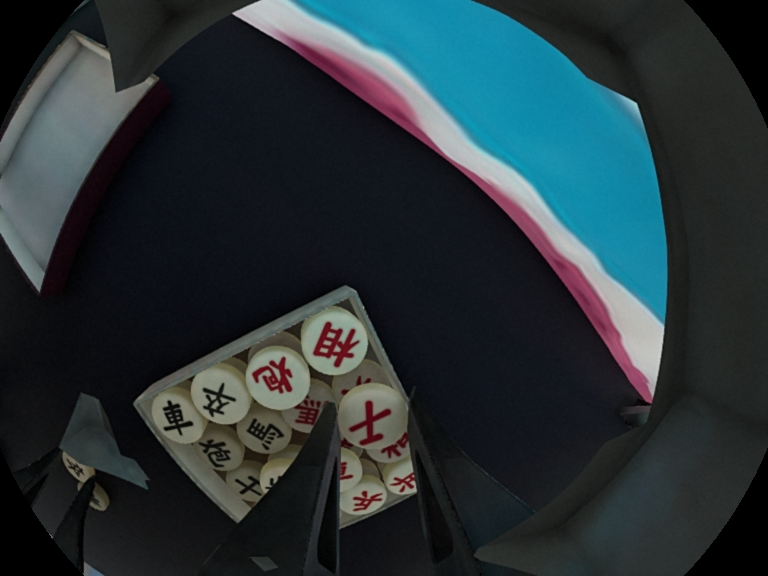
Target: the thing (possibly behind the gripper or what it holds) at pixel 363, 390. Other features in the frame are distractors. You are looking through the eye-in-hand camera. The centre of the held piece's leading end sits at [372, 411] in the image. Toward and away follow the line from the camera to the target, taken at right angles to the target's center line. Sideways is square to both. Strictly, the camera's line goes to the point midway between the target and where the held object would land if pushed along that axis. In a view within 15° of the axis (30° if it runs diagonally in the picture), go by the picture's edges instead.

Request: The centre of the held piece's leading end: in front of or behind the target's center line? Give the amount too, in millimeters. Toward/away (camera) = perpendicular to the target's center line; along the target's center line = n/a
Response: 0 mm

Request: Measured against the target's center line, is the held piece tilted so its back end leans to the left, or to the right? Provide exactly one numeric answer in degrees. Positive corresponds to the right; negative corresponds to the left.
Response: -11

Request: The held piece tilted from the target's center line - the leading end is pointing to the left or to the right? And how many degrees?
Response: 11 deg right

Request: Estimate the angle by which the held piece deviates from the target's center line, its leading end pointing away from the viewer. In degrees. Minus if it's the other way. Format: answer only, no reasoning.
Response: 8

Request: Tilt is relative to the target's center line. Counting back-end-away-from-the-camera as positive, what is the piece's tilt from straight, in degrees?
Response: -8 degrees
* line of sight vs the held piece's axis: 27 deg
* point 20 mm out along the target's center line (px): [374, 412]
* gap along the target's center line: 19 mm
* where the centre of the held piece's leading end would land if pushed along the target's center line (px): [362, 392]
